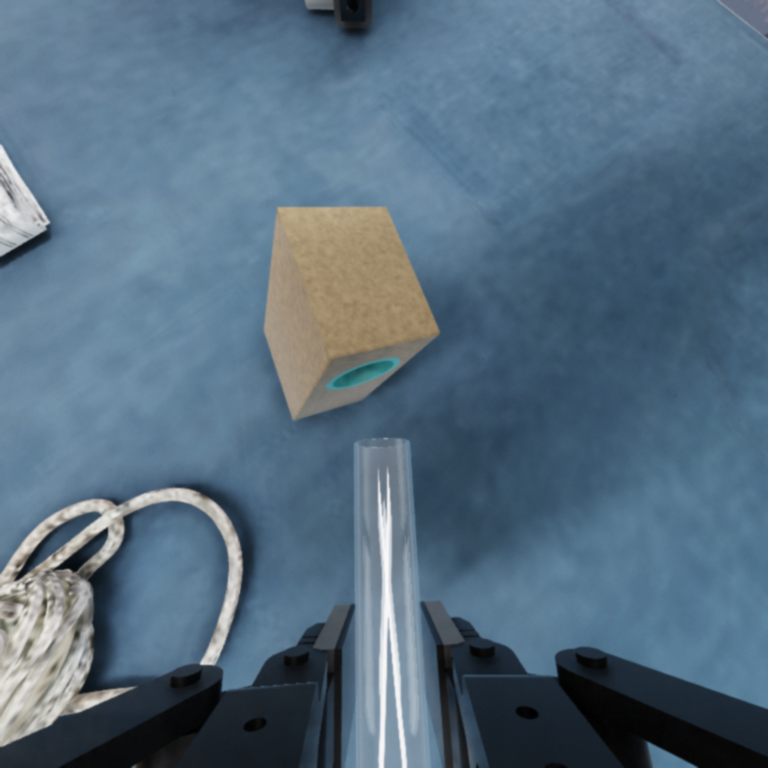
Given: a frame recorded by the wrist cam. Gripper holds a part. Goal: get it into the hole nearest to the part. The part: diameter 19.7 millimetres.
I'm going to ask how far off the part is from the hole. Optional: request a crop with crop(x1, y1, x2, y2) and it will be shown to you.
crop(160, 220, 610, 670)
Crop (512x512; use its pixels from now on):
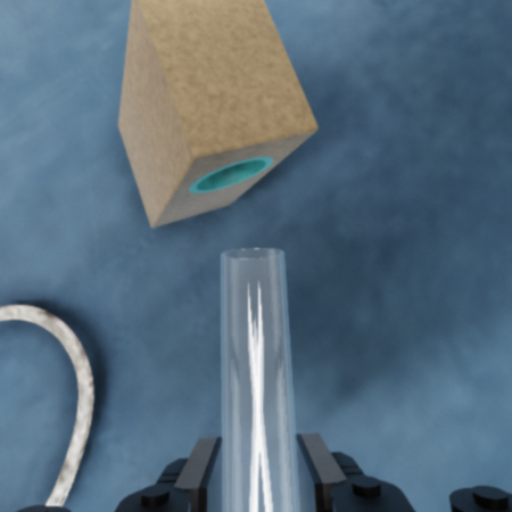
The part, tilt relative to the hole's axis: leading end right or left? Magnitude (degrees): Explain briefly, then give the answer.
Leading end at [252, 253]
50 mm back along its center line: [259, 441]
If it were straight, that would be at [313, 418]
The difference has a component of 56.7 px left
At about 3.64 px/mm, that's 56.7 / 3.64 = 15.6 mm
Its back end leans asin(15.6 / 50) = 18° that way, so its leading end points right
Answer: 18 degrees right
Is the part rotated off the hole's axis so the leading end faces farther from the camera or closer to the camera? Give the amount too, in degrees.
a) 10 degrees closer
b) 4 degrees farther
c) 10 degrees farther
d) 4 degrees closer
c
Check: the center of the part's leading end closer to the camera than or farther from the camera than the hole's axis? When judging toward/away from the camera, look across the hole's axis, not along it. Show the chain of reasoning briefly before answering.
Leading end at [252, 253], hole at [231, 176]
Gap along the axis ≈ 22.4 mm
Pushed straight in, it lands at [228, 187]
Its miss has a component of 9.1 px farther from the camera
Scale that way ≈ 0.69 px/mm
Offset = 9.1 / 0.69 = 13.2 mm
Answer: farther
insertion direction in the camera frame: [-0.35, -0.92, 0.17]
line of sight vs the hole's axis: 77 degrees
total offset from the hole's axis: 13.4 mm
